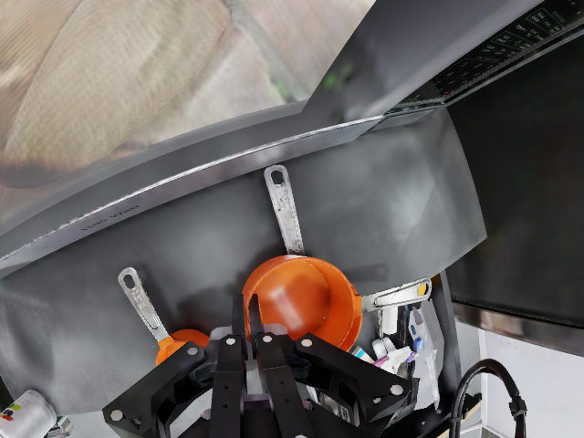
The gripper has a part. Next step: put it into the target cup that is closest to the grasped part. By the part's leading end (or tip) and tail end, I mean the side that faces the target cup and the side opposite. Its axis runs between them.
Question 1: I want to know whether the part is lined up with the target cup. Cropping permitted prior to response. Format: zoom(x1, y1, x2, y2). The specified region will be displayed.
zoom(110, 90, 430, 410)
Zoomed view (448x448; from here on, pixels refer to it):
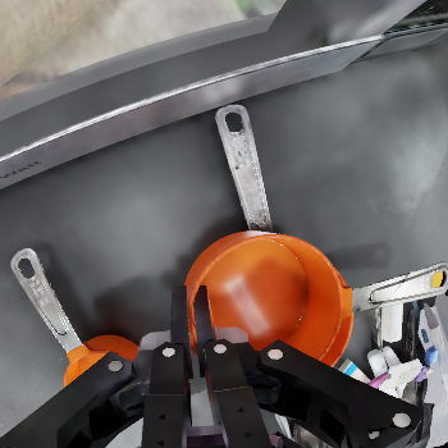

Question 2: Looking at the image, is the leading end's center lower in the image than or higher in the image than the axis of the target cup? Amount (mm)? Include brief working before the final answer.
Leading end at (249, 296), target cup at (283, 326)
Gap along the axis ≈ 4.7 mm
Pushed straight in, it lands at (247, 294)
Its miss has a component of 34.1 px up in the image
Scale that way ≈ 1.72 px/mm
Offset = 34.1 / 1.72 = 19.8 mm
So: higher, 19.8 mm

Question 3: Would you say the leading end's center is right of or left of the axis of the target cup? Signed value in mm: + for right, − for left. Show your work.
Leading end at (249, 296), target cup at (283, 326)
Gap along the axis ≈ 4.7 mm
Pushed straight in, it lands at (247, 294)
Its miss has a component of 36.3 px left
Scale that way ≈ 1.77 px/mm
Offset = 36.3 / 1.77 = 20.5 mm
So: -20.5

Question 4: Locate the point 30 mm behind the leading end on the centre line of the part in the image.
(267, 313)

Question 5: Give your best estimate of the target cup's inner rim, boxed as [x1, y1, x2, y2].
[209, 253, 350, 391]

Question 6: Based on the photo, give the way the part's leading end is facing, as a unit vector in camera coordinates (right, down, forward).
[-0.28, 0.04, 0.96]

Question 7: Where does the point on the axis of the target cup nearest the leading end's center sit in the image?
(286, 328)
